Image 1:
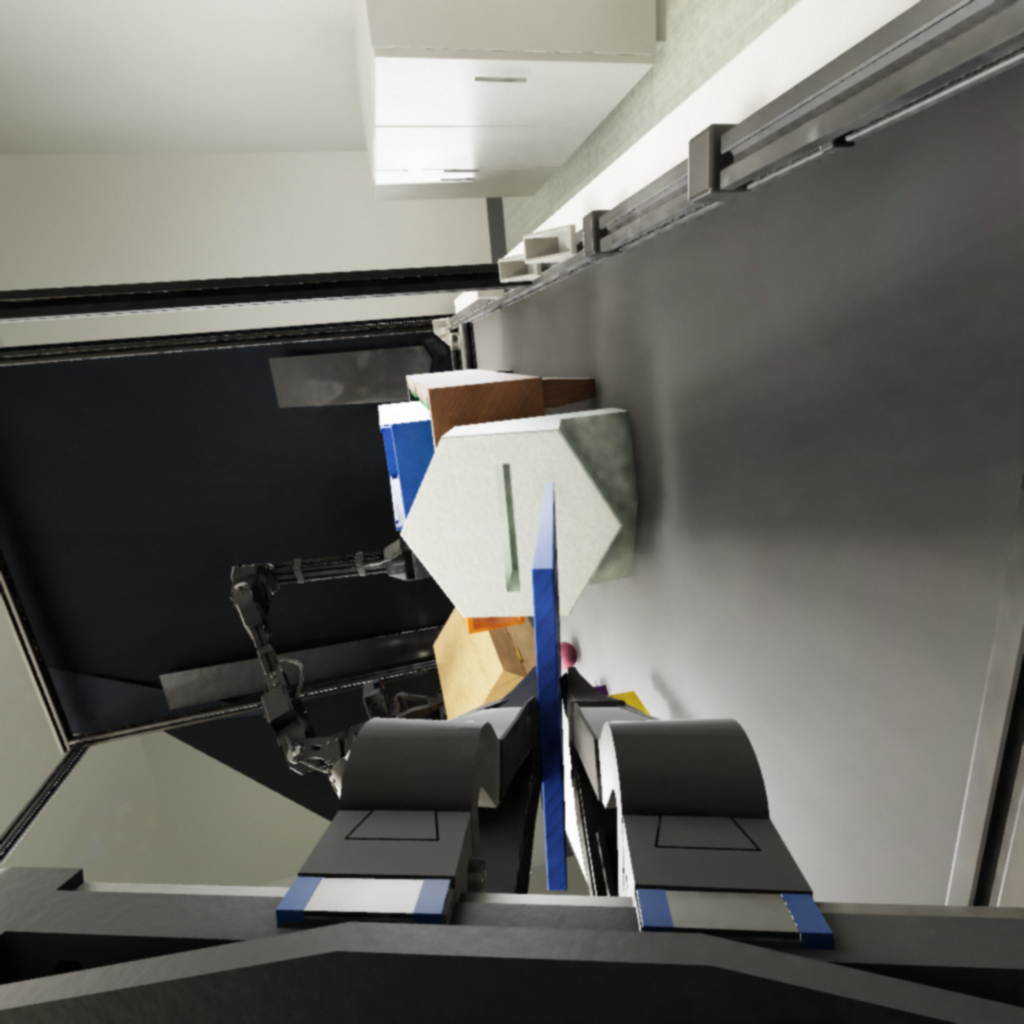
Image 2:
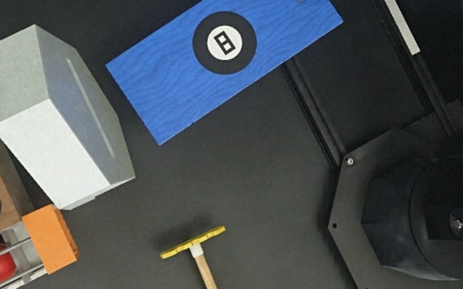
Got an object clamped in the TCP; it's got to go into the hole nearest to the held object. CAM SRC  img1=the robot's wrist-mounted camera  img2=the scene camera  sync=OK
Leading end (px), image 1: (552, 551)
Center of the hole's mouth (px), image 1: (508, 530)
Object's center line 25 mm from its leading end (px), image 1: (552, 562)
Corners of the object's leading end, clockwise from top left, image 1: (545, 482), (554, 481), (559, 618), (551, 618)
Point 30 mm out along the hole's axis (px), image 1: (502, 547)
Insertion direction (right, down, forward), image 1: [0.11, -0.31, 0.94]
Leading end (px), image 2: (132, 105)
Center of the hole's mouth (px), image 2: (91, 108)
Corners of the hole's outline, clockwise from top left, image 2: (65, 57), (70, 59), (116, 158), (113, 158)
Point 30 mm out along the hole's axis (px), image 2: (125, 92)
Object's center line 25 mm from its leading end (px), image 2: (156, 89)
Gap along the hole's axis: 25.3 mm
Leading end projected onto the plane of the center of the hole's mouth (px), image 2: (106, 117)
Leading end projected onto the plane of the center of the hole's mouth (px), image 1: (554, 536)
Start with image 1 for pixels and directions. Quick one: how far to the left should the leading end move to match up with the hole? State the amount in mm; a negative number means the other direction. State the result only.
30.1
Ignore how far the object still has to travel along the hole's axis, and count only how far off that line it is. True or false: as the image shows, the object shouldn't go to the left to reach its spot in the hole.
False
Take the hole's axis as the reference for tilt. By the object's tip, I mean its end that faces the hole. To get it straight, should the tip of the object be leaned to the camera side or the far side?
Lean it 9° to the camera side.
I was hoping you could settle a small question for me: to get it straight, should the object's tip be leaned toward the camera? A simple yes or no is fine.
Yes
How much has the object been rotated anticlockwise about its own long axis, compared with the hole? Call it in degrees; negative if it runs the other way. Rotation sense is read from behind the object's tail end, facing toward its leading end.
-1
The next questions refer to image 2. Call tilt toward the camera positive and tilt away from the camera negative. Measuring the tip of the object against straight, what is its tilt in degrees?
+4°
